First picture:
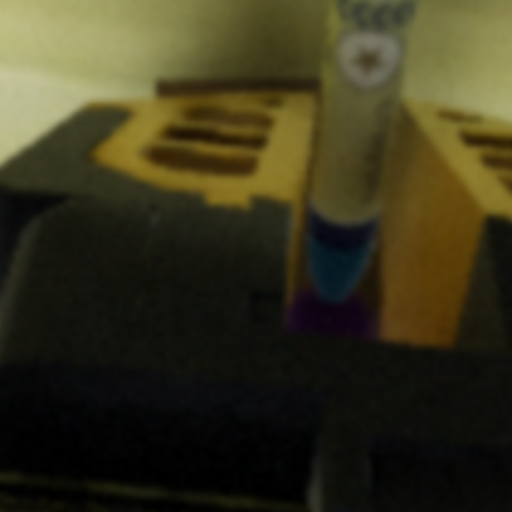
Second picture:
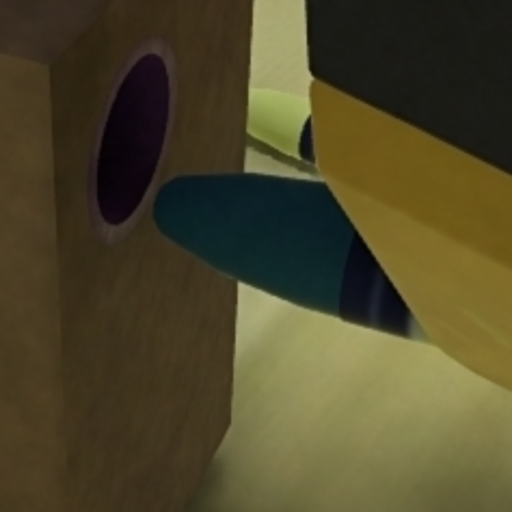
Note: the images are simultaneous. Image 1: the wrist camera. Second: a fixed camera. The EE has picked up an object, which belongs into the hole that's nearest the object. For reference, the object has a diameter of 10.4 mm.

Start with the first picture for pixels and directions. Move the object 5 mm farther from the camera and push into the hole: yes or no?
No. That move goes the wrong way. Shift the object 5 mm closer to the camera. Then slide it straight in.
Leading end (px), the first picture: (332, 293)
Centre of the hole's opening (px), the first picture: (327, 328)
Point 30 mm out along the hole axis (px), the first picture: (341, 199)
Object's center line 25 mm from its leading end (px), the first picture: (347, 186)
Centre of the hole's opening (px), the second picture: (134, 140)
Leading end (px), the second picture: (160, 202)
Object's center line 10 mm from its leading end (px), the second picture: (278, 234)
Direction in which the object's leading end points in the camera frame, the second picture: [-0.95, -0.25, 0.18]
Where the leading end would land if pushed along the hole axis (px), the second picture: (129, 194)
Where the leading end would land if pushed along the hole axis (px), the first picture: (331, 303)
